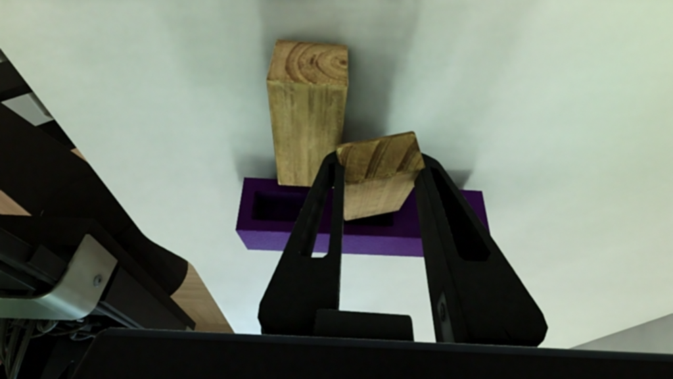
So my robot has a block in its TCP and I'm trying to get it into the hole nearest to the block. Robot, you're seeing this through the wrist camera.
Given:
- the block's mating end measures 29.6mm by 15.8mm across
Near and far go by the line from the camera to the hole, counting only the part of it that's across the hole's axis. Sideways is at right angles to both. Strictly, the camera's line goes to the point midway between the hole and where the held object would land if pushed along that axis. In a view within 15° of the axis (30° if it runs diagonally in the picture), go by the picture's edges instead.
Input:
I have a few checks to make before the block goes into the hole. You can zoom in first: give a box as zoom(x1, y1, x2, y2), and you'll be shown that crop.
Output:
zoom(290, 70, 480, 260)
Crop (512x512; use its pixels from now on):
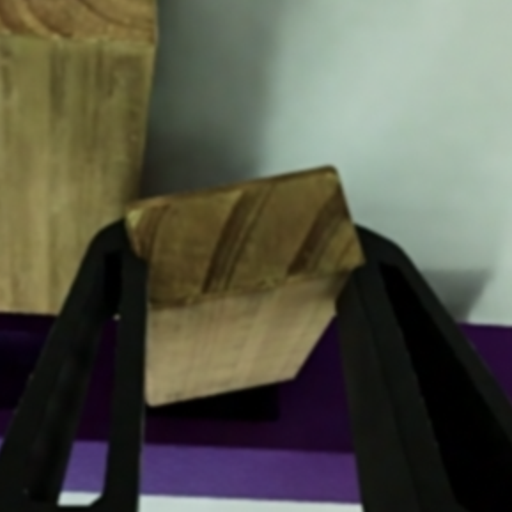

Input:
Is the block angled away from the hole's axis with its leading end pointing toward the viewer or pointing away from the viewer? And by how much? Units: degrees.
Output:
10° away

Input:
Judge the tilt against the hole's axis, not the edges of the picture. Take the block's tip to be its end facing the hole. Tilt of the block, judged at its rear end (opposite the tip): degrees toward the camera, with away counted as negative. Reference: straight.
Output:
10°

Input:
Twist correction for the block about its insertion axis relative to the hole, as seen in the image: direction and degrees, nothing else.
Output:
clockwise 12°

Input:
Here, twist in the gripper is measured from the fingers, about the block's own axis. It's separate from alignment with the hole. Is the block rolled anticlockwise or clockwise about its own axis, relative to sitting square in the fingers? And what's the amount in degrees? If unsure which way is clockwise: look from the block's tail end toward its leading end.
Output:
13° anticlockwise

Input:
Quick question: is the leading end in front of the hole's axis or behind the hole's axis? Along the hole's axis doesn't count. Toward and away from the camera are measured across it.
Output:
Behind

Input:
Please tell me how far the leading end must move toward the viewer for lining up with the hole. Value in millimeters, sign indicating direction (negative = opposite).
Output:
+3.1

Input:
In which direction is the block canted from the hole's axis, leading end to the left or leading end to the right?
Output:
Right

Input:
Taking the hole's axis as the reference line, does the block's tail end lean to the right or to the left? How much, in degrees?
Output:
2° left

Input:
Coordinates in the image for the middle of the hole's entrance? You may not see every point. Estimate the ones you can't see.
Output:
[203, 379]

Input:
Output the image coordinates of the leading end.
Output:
[212, 355]

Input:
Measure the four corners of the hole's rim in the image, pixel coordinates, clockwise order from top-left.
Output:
[128, 337], [275, 345], [280, 422], [126, 414]

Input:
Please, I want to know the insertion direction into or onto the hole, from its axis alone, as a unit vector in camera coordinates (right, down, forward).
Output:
[-0.08, 0.43, 0.90]

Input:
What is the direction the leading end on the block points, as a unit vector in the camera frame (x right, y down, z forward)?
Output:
[0.02, 0.31, 0.95]

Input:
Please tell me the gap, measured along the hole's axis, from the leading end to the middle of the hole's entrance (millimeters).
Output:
5.4

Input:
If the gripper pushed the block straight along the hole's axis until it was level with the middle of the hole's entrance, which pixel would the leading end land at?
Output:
[208, 366]
